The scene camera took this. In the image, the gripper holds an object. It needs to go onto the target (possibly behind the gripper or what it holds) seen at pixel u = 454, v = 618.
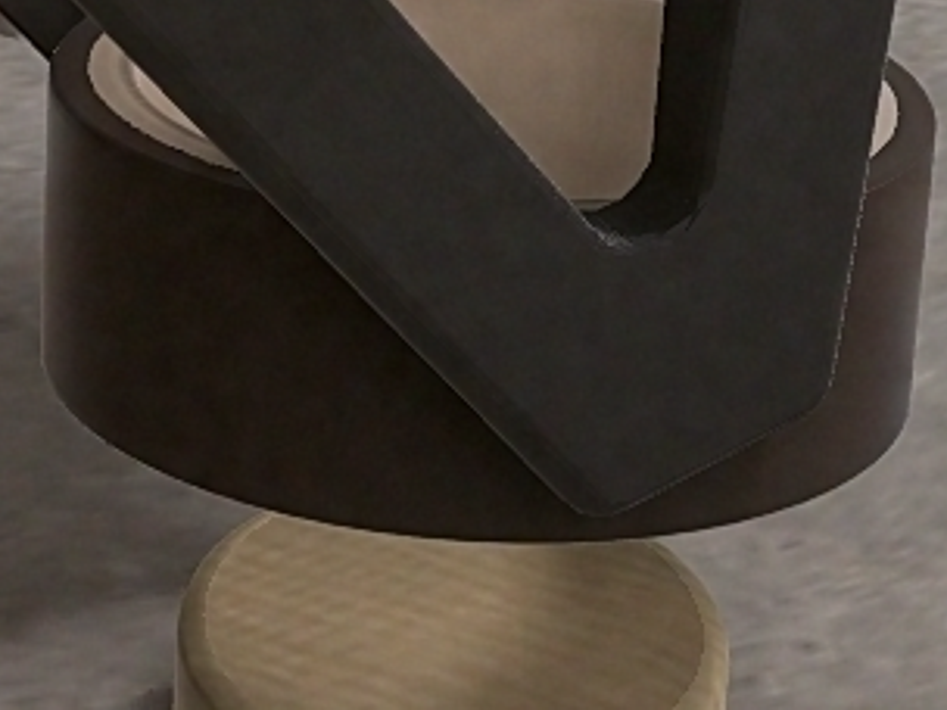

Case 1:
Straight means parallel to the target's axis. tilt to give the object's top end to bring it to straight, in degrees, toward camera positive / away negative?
+9°
